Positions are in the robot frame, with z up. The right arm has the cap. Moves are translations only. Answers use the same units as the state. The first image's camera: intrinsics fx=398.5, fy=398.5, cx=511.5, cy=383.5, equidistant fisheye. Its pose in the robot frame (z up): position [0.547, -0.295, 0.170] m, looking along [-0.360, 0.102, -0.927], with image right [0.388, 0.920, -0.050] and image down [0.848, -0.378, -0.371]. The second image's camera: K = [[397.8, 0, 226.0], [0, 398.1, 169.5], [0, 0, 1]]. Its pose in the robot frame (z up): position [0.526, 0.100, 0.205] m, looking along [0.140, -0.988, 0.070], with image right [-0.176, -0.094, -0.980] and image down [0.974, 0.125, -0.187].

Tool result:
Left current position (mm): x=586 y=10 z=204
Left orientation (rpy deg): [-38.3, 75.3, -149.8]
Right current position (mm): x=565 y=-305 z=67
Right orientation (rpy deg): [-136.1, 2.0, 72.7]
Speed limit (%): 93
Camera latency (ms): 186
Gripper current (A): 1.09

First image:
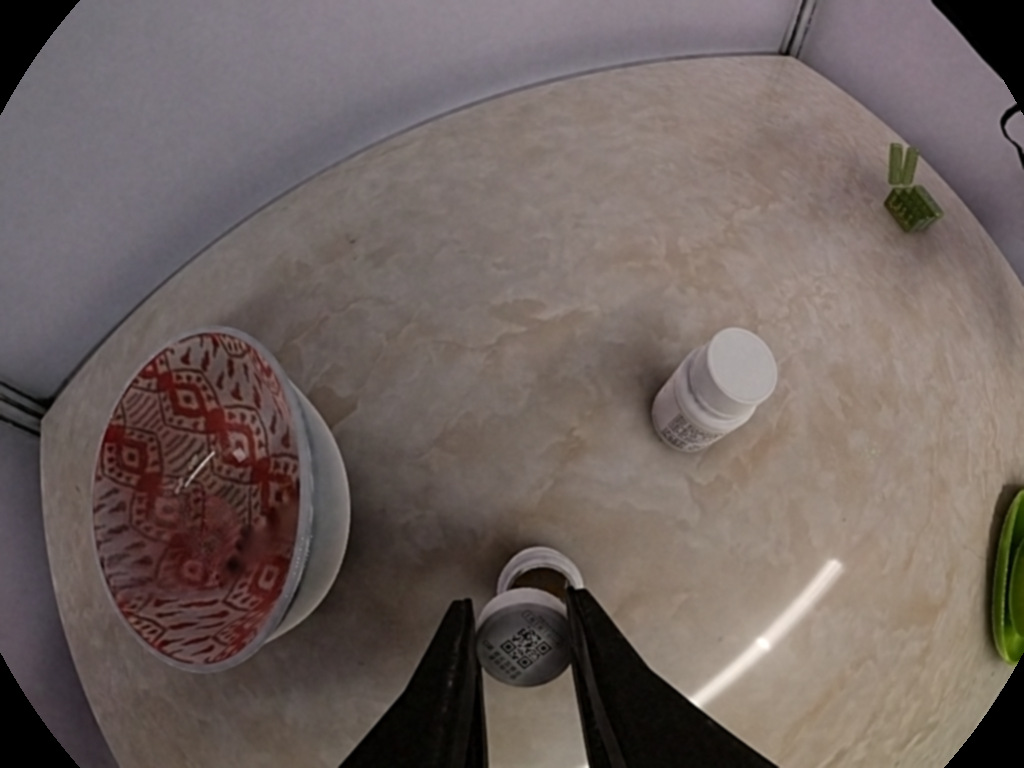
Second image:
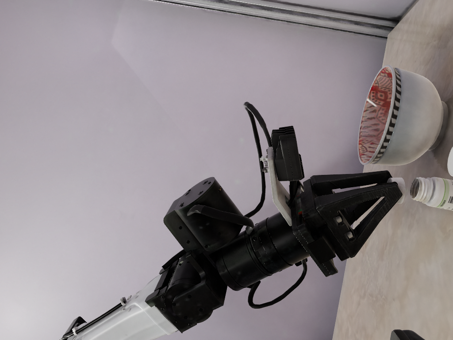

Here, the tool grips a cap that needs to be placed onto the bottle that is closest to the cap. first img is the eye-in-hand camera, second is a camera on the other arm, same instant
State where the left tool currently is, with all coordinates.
x=586 y=10 z=204
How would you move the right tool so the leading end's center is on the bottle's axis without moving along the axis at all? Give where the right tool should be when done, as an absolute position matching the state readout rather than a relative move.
x=559 y=-297 z=67
